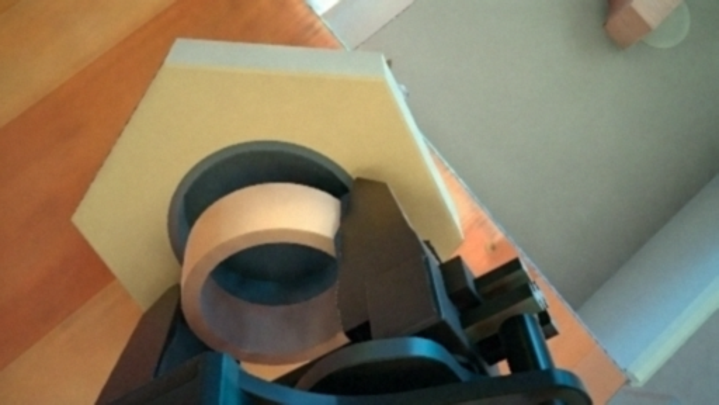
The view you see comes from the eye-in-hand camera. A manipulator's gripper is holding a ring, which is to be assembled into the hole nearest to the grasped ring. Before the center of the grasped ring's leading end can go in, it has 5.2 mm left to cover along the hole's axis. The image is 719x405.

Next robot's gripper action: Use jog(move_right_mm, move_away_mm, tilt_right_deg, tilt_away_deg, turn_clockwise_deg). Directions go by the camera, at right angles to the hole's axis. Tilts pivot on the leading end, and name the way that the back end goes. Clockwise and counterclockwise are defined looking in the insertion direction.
jog(-2.2, -2.2, -5, -6, 0)

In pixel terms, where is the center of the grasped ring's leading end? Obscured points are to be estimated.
(277, 254)

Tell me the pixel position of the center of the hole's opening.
(270, 232)

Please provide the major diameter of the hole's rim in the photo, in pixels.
185 px

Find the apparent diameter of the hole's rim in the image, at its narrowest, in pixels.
154 px

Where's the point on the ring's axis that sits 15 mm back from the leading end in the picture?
(279, 301)

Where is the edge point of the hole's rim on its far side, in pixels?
(262, 304)

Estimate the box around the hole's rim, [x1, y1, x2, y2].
[177, 150, 362, 304]

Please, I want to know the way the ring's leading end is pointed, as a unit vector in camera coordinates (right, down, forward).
[-0.11, -0.61, 0.78]

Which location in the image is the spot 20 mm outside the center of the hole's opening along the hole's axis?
(263, 285)

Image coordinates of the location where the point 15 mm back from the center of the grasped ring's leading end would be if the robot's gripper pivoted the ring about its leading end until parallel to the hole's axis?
(273, 295)

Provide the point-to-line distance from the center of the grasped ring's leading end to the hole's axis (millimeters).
3 mm
